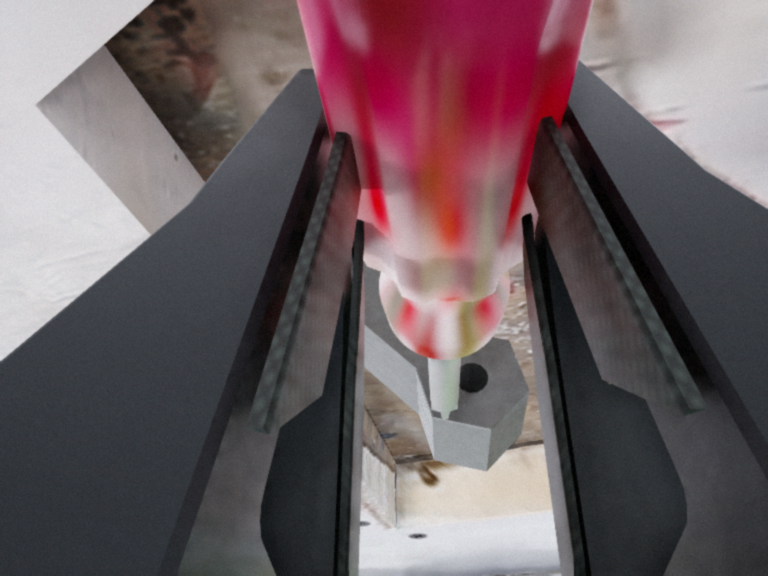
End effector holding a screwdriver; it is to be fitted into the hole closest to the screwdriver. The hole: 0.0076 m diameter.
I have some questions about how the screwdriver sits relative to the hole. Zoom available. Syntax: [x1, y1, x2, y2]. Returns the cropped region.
[370, 340, 560, 530]
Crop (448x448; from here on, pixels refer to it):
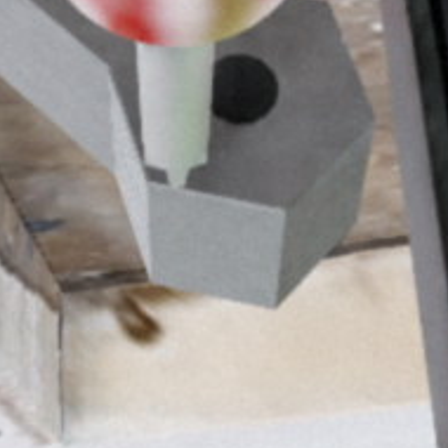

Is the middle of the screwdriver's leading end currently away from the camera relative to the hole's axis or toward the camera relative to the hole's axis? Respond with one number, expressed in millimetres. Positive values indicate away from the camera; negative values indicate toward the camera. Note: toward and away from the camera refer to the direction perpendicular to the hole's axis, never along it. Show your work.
Leading end at [175, 165], hole at [239, 89]
Gap along the axis ≈ 1.5 mm
Pushed straight in, it lands at [175, 171]
Its miss has a component of 84.4 px toward the camera
Scale that way ≈ 9.47 px/mm
Offset = 84.4 / 9.47 = 8.9 mm
Answer: -8.9

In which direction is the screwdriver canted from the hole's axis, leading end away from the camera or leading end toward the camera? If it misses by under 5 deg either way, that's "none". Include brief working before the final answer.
If it were straight, the screwdriver would be seen about 23° from end-on
It's seen about 12° from end-on
Its tail end leans 23 - 12 = 11° toward the camera, so its leading end points away from the camera
Answer: Away

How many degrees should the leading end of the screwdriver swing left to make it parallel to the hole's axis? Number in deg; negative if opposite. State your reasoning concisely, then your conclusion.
Leading end at [175, 165]
30 mm back along its center line: [175, 86]
If it were straight, that would be at [173, 24]
The difference has a component of 3.6 px right
At about 12.06 px/mm, that's 3.6 / 12.06 = 0.3 mm
Its tail end leans asin(0.3 / 30) = 1° that way, so its leading end points left
Answer: -1

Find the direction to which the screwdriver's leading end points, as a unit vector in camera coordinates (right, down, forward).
[0.06, 0.34, 0.94]

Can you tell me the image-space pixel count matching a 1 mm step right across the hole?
10.2
